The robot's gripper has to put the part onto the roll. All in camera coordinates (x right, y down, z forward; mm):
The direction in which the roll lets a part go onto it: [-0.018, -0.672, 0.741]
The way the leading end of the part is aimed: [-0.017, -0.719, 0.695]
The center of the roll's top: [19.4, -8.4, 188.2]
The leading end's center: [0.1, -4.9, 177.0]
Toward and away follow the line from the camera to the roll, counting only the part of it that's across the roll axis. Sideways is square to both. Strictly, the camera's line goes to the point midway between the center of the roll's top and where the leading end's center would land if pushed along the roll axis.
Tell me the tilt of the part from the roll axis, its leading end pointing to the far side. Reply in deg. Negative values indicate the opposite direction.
-3.8
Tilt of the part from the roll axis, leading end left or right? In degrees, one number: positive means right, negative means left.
0.5
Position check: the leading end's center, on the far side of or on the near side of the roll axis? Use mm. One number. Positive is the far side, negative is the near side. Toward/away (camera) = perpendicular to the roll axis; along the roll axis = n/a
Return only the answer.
-6.9
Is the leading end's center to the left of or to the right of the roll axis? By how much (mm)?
18.9 mm left
